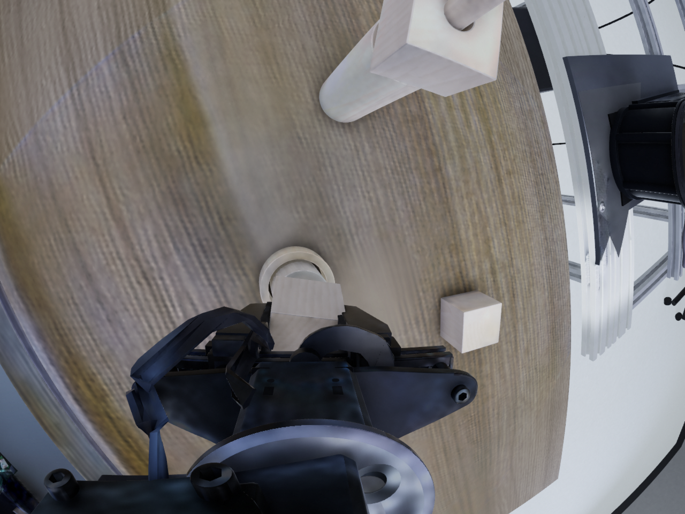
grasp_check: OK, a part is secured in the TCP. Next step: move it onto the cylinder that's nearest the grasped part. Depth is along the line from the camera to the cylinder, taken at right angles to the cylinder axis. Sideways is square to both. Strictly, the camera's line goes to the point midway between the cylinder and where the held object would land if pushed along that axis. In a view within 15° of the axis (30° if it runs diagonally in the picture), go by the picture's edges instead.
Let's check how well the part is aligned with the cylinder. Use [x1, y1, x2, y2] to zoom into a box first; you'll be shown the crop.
[240, 240, 370, 370]
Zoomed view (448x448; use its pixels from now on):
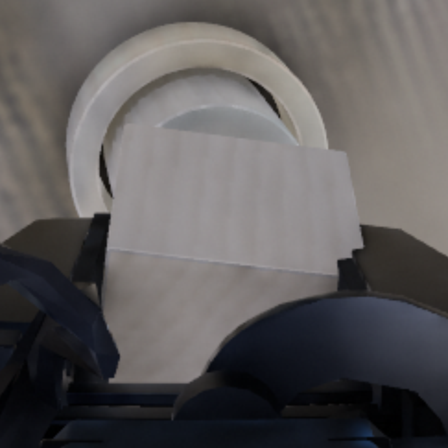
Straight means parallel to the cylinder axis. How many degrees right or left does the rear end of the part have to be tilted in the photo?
13° right.
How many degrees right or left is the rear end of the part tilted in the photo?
13° left.
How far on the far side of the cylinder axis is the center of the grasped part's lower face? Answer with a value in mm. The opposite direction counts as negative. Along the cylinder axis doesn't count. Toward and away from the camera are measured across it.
-0.8
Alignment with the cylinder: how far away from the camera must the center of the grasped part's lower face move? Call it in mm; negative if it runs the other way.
+0.8
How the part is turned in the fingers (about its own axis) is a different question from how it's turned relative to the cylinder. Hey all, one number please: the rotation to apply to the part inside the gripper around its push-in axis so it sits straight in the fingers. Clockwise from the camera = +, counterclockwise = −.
-9°
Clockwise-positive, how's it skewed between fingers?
+9°
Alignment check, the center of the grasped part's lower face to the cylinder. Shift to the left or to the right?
right
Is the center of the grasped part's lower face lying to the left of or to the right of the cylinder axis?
left
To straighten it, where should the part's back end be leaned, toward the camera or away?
It should be leaned toward the camera.
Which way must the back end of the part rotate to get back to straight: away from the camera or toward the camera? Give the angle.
Toward the camera, 8°
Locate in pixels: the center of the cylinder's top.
(216, 200)
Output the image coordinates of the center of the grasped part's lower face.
(220, 230)
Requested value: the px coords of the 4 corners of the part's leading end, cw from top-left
(124, 121), (346, 150), (307, 327), (103, 303)
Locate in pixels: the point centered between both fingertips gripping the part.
(220, 306)
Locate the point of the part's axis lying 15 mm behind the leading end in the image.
(220, 294)
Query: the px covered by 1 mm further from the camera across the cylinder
6.4
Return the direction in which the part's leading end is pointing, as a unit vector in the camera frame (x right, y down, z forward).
[-0.10, -0.42, 0.90]
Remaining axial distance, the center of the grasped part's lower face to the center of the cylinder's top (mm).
12.9 mm
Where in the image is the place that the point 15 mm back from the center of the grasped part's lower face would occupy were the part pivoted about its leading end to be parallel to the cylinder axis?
(239, 271)
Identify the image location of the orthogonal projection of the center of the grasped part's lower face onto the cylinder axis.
(231, 231)
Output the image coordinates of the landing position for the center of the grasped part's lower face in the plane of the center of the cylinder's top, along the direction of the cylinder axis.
(206, 199)
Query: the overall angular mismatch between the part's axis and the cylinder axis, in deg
15
